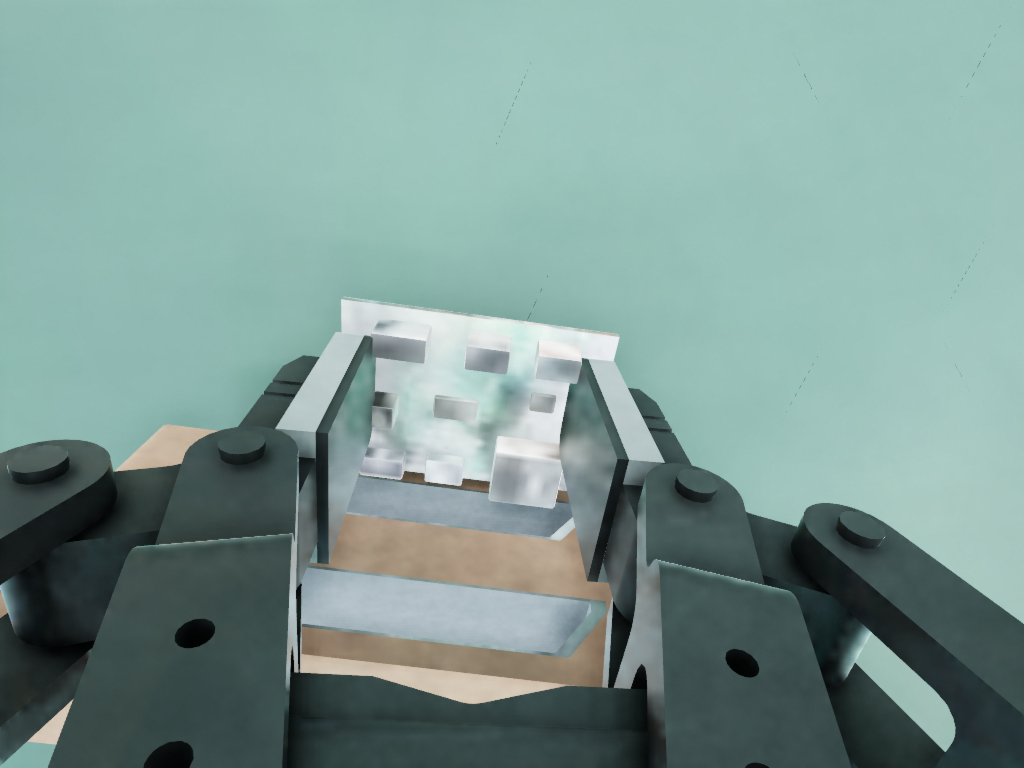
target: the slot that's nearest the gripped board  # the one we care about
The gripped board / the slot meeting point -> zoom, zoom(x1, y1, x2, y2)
zoom(130, 200, 660, 730)
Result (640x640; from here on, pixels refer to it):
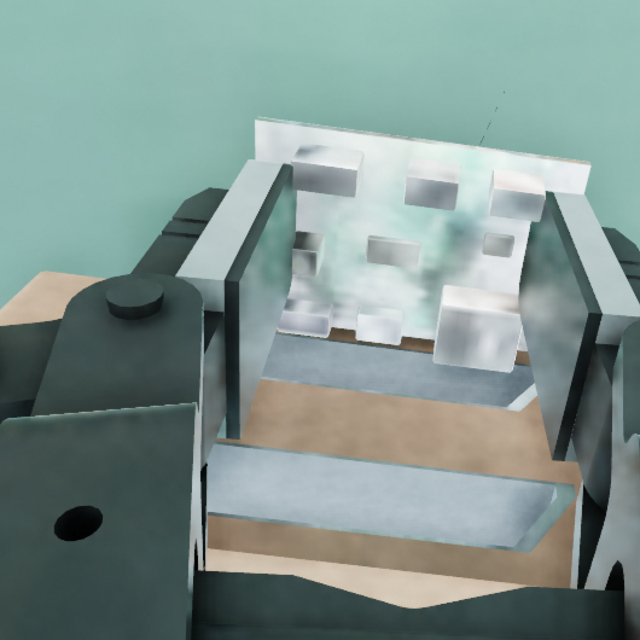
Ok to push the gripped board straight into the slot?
No. Tilt the gripped board's rear end 3.1° further from the camera, pivoting on its leading end. Move the gripped board 2.2 mm to the left and 3.6 mm nearer to the camera. Then push it straight in.
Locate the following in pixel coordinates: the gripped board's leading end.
[400, 346]
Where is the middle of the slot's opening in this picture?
[384, 369]
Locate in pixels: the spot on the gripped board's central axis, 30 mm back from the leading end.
[417, 198]
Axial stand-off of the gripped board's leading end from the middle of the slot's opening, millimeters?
2.6 mm
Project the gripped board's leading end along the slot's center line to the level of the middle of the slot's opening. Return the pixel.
[398, 357]
